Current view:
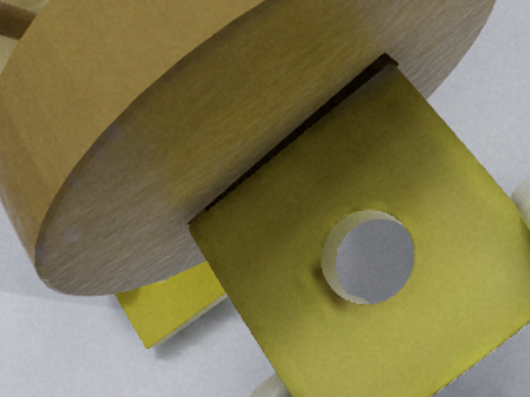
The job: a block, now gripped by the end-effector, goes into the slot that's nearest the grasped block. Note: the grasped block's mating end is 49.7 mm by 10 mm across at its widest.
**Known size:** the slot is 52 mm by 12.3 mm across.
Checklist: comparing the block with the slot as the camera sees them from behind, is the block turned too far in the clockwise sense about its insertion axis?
Yes

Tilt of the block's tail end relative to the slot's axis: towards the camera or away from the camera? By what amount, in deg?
Towards, 10°

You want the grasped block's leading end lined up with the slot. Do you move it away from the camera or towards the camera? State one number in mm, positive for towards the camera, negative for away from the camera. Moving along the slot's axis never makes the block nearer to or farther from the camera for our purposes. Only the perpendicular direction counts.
-3

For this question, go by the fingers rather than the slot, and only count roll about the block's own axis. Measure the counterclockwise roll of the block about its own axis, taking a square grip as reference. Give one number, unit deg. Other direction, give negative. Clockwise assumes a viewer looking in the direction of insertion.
-8

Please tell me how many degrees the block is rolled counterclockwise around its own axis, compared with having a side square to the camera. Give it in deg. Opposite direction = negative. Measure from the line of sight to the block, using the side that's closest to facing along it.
7
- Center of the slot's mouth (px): x=291, y=145
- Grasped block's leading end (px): x=295, y=153
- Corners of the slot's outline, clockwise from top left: x=184, y=225, x=384, y=51, x=399, y=64, x=214, y=222
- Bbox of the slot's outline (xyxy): [184, 51, 399, 225]
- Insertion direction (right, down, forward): [-0.58, -0.77, 0.27]
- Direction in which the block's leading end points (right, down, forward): [-0.55, -0.72, 0.42]
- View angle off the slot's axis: 74°
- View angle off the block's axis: 65°
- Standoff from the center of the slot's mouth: 3 mm
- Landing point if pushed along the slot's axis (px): x=287, y=142
